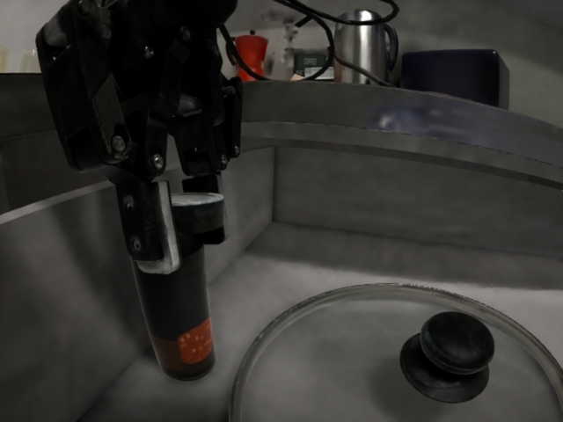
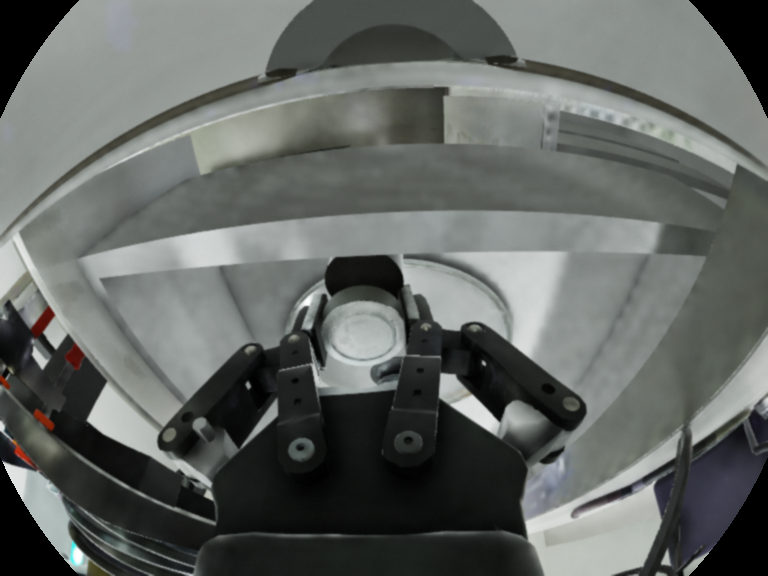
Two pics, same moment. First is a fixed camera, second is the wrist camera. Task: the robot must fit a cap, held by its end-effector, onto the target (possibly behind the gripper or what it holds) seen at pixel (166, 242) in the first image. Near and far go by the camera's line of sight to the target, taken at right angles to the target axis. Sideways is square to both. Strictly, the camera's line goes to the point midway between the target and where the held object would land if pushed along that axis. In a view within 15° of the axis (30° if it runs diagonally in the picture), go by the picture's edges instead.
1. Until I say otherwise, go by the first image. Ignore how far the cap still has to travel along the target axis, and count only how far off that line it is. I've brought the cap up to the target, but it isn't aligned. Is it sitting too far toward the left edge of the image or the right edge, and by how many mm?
The right edge, 10 mm
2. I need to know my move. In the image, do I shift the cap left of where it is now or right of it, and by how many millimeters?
Left of it, 10 mm
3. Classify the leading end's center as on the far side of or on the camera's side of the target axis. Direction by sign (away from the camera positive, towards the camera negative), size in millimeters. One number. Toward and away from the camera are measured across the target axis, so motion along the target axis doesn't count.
-9
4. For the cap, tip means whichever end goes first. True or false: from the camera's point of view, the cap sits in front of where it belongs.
True
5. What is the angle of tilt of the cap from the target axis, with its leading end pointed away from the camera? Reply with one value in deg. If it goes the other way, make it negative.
-8
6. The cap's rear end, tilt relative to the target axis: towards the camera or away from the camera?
Away
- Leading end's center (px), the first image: (183, 224)
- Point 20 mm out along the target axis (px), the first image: (162, 205)
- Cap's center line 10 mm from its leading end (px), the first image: (181, 203)
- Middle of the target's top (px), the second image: (363, 283)
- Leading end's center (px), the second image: (363, 319)
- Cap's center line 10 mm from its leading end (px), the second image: (363, 333)
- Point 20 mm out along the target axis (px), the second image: (360, 310)
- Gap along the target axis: 13 mm
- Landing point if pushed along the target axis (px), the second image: (365, 303)
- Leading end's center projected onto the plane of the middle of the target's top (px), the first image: (185, 248)
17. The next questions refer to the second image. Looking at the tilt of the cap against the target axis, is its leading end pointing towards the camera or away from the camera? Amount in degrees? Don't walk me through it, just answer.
Away, 6°
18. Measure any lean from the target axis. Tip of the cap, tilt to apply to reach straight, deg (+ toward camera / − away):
6°
